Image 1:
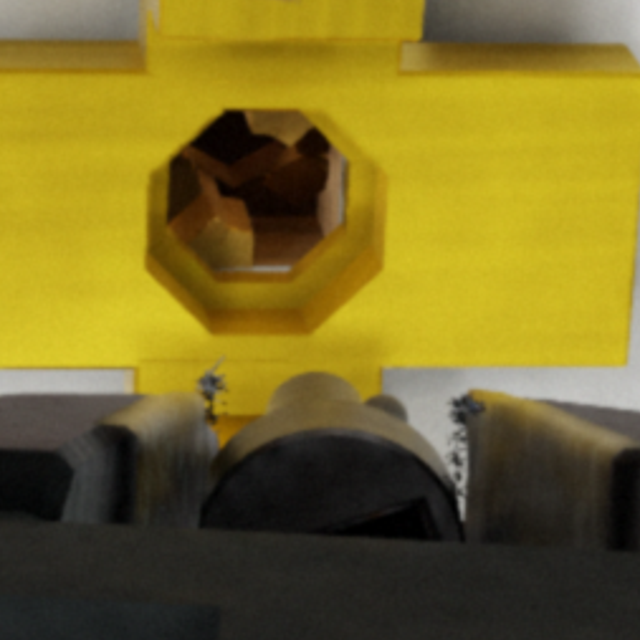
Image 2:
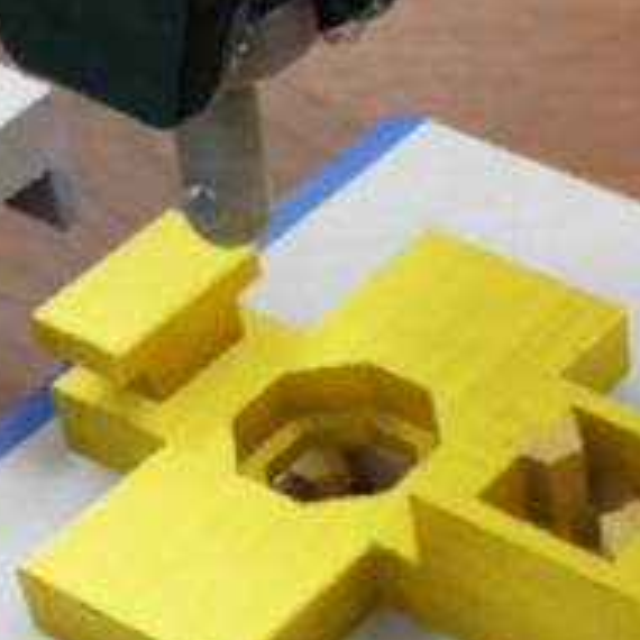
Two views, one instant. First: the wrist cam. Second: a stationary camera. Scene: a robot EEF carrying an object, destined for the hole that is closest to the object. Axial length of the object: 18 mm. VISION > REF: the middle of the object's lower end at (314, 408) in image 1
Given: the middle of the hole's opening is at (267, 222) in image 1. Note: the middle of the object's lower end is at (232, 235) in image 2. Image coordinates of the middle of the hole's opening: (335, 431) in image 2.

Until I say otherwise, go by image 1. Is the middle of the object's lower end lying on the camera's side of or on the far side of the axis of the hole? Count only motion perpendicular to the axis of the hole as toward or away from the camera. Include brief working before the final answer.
Image 1: leading end at (314, 408), hole at (267, 222)
Image 2: leading end at (232, 235), hole at (335, 431)
Let g be the gap along the axis, d the offset away from image 1's camera, and s the offset to the right in image 1
s ≈ -0.8 mm
In image 1 it looks 11.1 mm out along the axis: 0.38 g + 0.93 d + 0.01 s = 11.1
In image 2 it looks 14.2 mm out along the axis: 0.77 g + 0.28 d - 0.57 s = 14.2
Solving: g = 15.9 mm, d = 5.5 mm
=> Far side

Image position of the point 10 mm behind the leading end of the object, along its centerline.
(322, 485)

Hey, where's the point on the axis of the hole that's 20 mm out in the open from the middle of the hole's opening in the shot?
(310, 349)

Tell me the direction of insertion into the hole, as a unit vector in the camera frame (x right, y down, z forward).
[-0.11, -0.24, 0.97]

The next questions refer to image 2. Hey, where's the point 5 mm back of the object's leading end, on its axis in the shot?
(223, 169)

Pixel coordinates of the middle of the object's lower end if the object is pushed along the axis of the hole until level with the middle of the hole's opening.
(268, 413)

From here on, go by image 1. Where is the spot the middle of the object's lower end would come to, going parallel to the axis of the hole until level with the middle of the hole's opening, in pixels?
(280, 304)

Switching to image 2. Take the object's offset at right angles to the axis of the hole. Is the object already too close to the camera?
No
